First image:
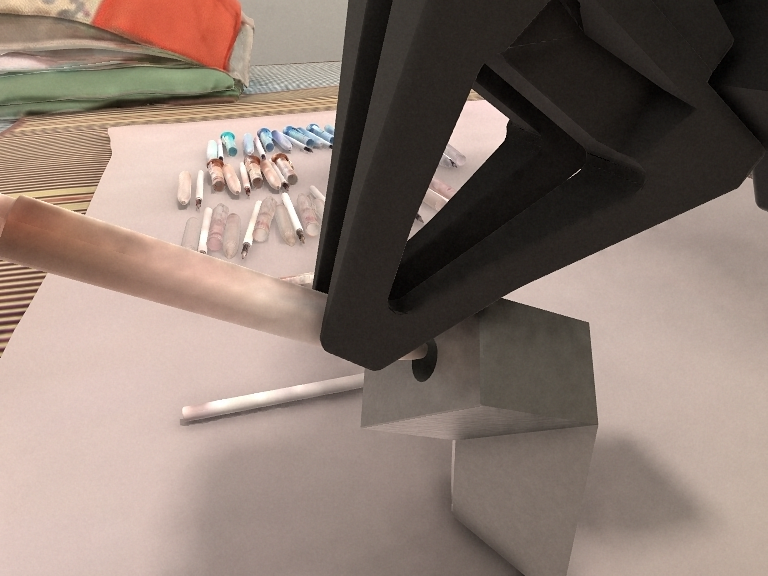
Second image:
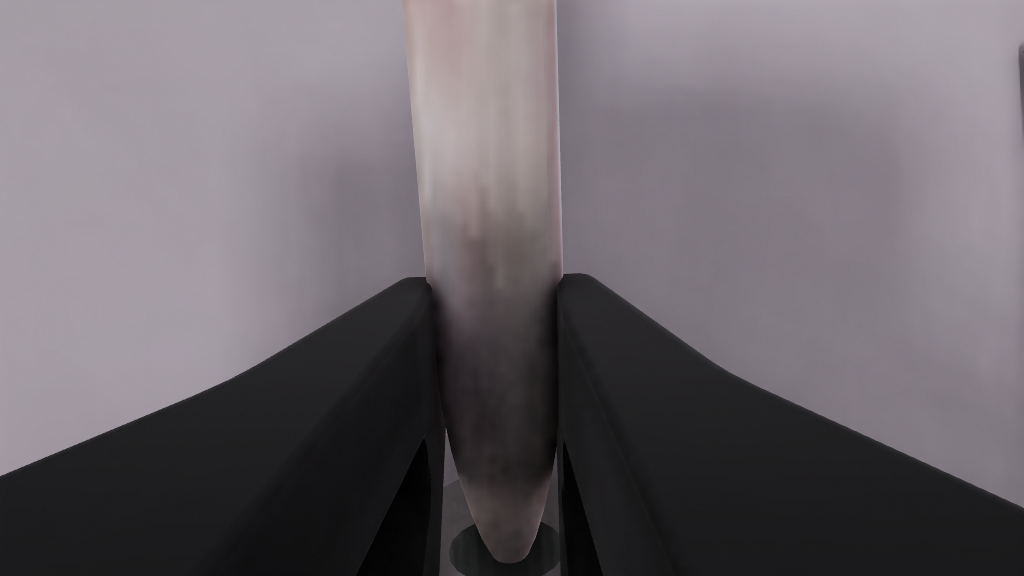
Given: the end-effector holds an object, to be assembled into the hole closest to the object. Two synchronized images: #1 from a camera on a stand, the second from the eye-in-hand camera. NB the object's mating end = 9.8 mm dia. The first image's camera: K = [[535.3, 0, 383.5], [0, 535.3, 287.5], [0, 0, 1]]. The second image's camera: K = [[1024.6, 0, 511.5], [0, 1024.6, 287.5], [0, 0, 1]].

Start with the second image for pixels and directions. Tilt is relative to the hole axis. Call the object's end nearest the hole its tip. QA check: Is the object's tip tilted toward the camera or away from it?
The tip is tilted 4° away from the camera.

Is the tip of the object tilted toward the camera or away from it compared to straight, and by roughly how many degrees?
Away from the camera, 4°

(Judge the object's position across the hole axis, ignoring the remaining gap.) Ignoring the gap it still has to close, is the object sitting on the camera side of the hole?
Yes

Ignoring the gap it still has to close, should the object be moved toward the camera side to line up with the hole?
No
